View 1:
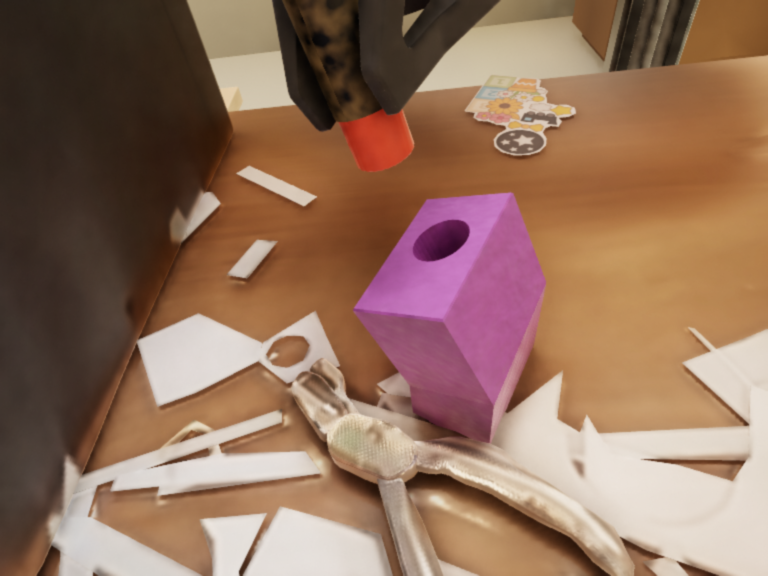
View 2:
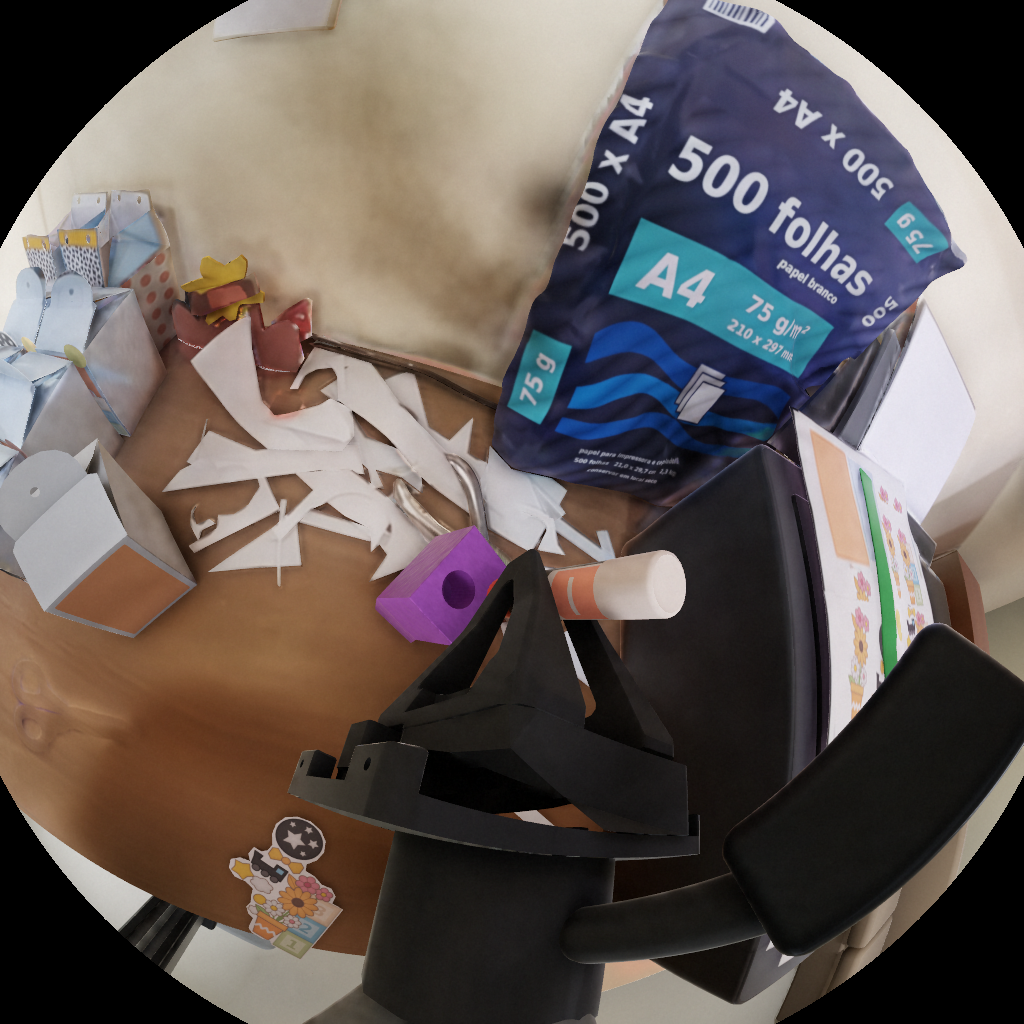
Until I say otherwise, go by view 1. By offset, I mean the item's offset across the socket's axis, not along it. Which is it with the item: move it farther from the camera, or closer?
Move it closer to the camera, 4.4 mm.
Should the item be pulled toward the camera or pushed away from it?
pulled
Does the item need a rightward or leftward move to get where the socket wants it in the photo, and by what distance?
Rightward, 2.6 mm
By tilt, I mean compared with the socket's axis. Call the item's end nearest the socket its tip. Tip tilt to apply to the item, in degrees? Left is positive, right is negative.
-6.6°
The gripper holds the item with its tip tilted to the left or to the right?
The tip is tilted to the left.
